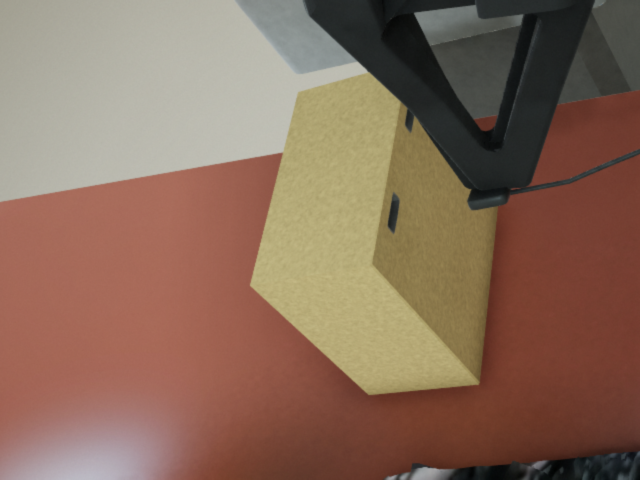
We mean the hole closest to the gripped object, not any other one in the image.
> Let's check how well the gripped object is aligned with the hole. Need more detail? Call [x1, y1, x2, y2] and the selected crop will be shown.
[360, 60, 640, 340]
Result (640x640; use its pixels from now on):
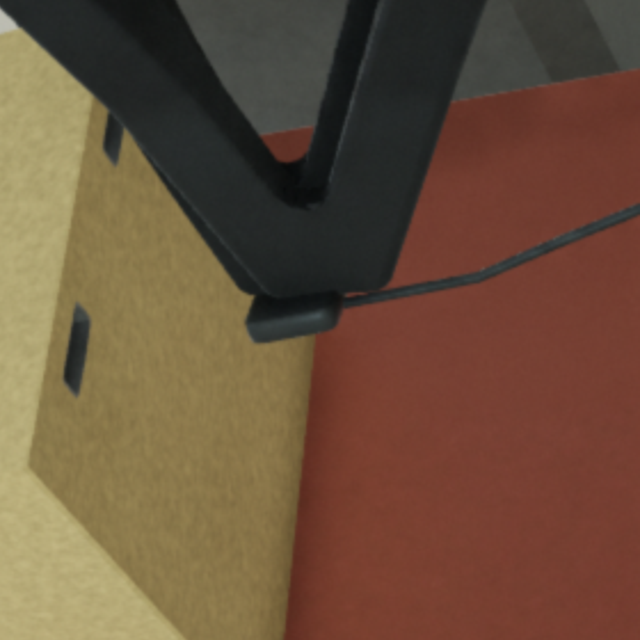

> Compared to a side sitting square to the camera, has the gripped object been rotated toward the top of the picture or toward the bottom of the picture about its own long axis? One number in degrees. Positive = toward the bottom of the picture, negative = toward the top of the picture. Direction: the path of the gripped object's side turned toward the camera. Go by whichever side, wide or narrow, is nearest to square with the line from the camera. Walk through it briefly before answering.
Across its leading end, its midline runs from (249, 301) to (258, 324)
Square to the camera, that would run from (251, 299) to (256, 326)
So it's rolled about 28° toward the bottom of the picture
=> 28

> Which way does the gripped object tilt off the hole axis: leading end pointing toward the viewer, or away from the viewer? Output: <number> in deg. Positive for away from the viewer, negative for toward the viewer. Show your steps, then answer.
Leading end at (254, 313)
30 mm back along its center line: (503, 263)
If it were straight, that would be at (499, 264)
The difference has a component of 4.8 px away from the viewer
At about 2.68 px/mm, that's 4.8 / 2.68 = 1.8 mm
Its back end leans asin(1.8 / 30) = 3° that way, so its leading end points toward the viewer
=> -3

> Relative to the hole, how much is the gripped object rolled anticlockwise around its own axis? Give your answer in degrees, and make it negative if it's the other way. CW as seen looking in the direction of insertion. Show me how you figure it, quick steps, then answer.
Across its leading end, its midline runs from (249, 301) to (258, 324)
Matched to the hole, that would run from (248, 304) to (259, 321)
So it's rolled about 22° clockwise
=> -22
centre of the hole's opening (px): (77, 349)
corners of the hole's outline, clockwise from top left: (76, 302), (91, 321), (78, 397), (62, 378)
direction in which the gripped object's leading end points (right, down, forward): [-0.87, 0.17, 0.47]

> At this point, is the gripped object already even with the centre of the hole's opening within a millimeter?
no
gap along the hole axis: 23.9 mm
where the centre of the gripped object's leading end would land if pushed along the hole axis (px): (77, 347)
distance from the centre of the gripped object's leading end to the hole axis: 0.2 mm
